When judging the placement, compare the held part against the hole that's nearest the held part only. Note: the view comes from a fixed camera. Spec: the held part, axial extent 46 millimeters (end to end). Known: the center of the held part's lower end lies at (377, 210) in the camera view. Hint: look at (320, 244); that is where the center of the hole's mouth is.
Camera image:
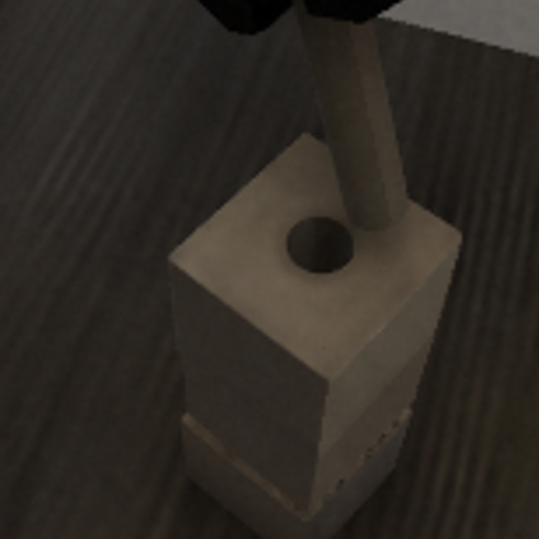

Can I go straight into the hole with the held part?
Not yet. Tilt the held part's rear end 17° right and 11° towards the camera, pivoting on its lower end. Shift the held part 7.0 mm left and 2.9 mm towards the camera. Then push it straight in.
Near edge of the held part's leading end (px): (373, 232)
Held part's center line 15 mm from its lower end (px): (357, 121)
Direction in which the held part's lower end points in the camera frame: [0.22, 0.81, 0.54]
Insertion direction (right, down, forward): [-0.04, 0.68, 0.73]
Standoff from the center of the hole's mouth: 5.6 mm
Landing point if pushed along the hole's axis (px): (373, 234)
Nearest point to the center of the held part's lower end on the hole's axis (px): (323, 220)
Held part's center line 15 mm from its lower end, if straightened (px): (390, 137)
